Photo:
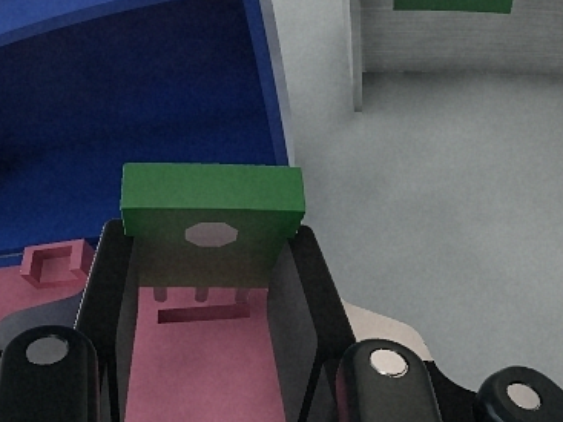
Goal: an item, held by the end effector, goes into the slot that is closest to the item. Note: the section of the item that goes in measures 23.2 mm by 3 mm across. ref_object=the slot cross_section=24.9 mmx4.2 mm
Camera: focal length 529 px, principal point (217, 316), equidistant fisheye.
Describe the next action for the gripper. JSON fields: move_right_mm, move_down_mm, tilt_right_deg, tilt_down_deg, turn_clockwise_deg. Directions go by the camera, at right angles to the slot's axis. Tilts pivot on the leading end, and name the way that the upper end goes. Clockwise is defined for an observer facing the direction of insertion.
{"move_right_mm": -0.1, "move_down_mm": 2.2, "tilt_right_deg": -17, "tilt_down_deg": -2, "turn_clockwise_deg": 2}

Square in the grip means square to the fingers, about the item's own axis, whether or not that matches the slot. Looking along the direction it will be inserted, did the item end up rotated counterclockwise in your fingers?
Yes
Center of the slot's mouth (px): (202, 313)
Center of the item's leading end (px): (200, 300)
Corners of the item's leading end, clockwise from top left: (157, 297), (242, 297), (242, 304), (157, 304)
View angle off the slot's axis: 26°
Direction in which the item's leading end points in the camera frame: [-0.07, 0.32, 0.94]
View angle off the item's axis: 21°
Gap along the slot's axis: 3 mm
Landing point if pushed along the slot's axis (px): (203, 305)
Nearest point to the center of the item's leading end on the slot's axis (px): (199, 308)
